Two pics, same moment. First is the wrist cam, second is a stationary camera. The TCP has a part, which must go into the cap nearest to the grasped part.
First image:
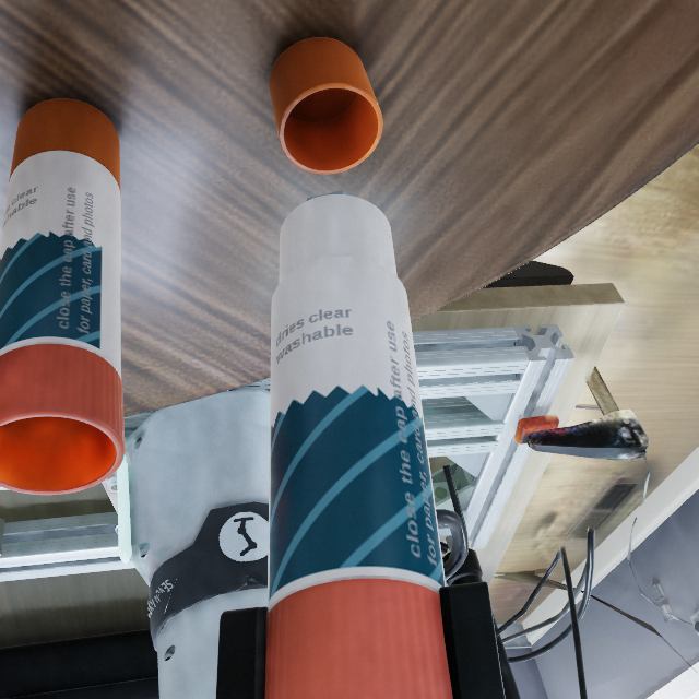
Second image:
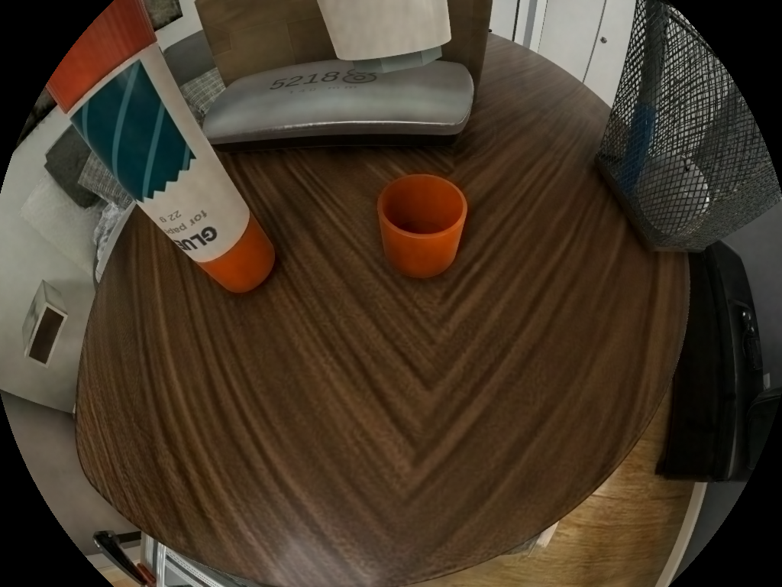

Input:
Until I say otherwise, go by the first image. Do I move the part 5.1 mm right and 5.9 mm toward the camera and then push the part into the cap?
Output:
No. That move goes the wrong way. Swing the part's tail end 8° right, pivoting on its leading end. Move the part 5.1 mm right and 5.9 mm away from the camera. Then slide it straight in.
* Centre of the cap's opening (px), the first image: [331, 131]
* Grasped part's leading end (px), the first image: [334, 225]
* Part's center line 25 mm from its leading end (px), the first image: [340, 312]
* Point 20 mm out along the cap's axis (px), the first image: [345, 180]
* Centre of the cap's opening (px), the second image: [422, 202]
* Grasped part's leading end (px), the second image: [396, 58]
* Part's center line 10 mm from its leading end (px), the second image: [387, 16]
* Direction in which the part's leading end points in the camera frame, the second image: [0.19, 0.42, 0.89]
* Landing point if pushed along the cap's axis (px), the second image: [402, 190]
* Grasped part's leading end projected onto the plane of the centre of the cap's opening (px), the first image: [306, 117]

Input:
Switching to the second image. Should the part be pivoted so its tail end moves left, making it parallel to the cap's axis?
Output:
No

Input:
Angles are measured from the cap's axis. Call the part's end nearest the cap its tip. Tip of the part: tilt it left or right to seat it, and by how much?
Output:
Left by 8°
